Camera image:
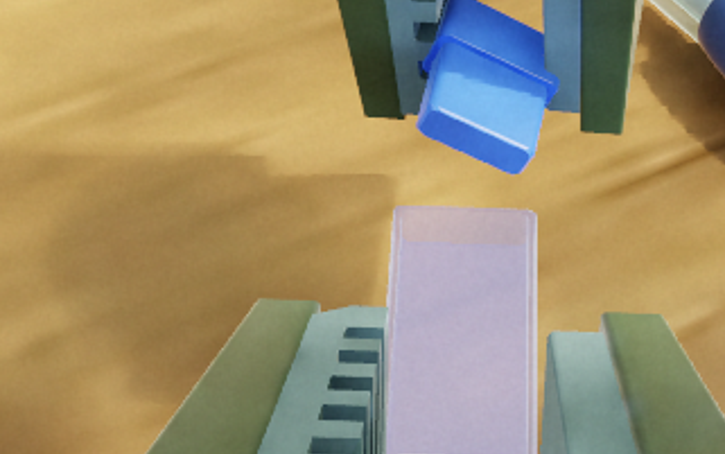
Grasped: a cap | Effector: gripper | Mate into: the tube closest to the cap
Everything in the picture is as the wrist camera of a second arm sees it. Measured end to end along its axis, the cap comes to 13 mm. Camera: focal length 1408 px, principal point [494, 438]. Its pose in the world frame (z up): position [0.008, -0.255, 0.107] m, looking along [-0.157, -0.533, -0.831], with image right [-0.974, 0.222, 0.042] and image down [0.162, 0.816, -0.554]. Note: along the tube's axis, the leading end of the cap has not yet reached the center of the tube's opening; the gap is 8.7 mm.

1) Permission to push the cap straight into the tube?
Not yet. Tilt the cap's rear end 8° to the left, pivoting on its leading end. Roll it 23° clockwise, as seen from its rear end. Shift the cap 1 mm to the left. Then push it straight in.
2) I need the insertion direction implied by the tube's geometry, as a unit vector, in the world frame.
[0.23, 0.97, -0.02]
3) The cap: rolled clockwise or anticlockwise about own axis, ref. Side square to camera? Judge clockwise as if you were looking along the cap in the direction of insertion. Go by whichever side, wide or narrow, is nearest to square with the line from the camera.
anticlockwise
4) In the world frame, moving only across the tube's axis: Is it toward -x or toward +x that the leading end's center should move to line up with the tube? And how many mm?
1 mm +x
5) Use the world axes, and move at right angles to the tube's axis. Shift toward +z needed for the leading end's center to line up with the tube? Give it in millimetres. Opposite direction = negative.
0
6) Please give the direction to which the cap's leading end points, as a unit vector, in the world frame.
[0.37, 0.93, -0.02]
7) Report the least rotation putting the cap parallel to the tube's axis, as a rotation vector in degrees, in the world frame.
[0, 0, 8]
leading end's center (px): [474, 143]
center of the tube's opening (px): [464, 227]
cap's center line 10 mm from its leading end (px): [495, 56]
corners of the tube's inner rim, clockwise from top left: [400, 208], [529, 213], [526, 246], [401, 241]
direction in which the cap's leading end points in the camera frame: [-0.16, 0.83, -0.54]
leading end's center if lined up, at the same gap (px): [467, 143]
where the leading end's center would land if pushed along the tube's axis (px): [472, 227]
